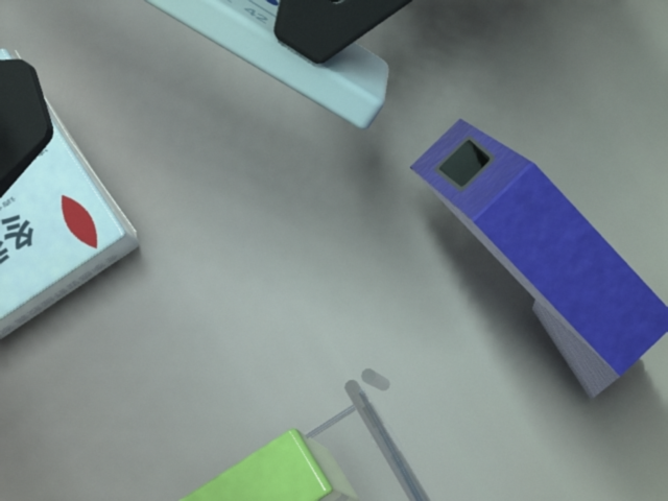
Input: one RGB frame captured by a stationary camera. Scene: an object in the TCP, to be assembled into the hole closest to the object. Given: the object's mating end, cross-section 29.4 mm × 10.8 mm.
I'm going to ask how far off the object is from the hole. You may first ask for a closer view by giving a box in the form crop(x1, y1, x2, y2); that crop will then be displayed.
crop(90, 0, 500, 410)
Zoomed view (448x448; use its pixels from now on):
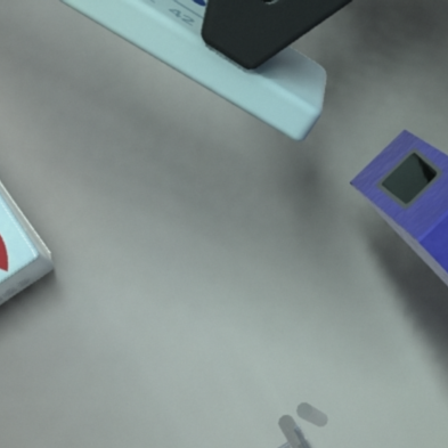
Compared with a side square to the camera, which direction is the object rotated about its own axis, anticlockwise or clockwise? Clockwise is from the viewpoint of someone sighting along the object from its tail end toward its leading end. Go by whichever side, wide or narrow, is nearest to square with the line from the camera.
clockwise
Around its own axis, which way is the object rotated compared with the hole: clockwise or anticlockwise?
clockwise
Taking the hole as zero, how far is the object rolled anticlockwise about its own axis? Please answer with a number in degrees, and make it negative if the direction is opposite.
-19
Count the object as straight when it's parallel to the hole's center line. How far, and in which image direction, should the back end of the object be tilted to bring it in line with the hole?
15° to the right
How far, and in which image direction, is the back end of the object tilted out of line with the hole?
15° to the left
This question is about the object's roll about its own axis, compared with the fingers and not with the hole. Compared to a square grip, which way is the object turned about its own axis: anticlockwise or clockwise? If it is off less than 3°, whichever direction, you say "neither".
clockwise
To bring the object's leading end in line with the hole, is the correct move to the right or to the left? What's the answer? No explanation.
right
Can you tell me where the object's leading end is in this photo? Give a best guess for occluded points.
(317, 107)
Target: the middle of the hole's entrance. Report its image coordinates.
(410, 177)
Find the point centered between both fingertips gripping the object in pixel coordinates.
(217, 50)
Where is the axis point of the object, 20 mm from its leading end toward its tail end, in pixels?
(248, 65)
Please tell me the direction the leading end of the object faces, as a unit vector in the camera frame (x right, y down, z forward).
[0.84, 0.49, 0.23]
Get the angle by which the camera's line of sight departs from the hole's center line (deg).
74
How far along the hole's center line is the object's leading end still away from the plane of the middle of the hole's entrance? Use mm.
28.7 mm
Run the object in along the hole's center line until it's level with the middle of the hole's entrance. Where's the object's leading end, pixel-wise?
(396, 190)
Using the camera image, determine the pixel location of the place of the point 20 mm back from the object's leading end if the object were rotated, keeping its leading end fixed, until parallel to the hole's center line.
(261, 48)
